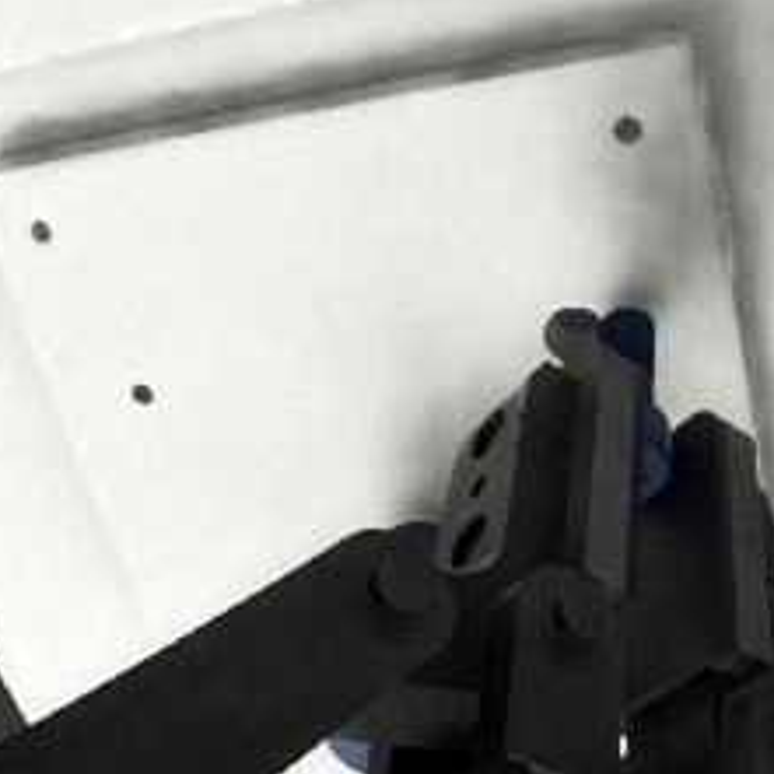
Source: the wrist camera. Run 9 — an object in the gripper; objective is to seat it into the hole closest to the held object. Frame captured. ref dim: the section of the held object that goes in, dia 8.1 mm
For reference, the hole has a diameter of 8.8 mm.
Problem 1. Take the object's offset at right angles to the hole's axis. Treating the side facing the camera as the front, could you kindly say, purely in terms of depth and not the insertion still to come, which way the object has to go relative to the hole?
Toward the back

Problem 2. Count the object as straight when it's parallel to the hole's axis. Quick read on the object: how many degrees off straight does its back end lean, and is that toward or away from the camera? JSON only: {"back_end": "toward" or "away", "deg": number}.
{"back_end": "away", "deg": 13}

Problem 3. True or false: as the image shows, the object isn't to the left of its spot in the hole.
True
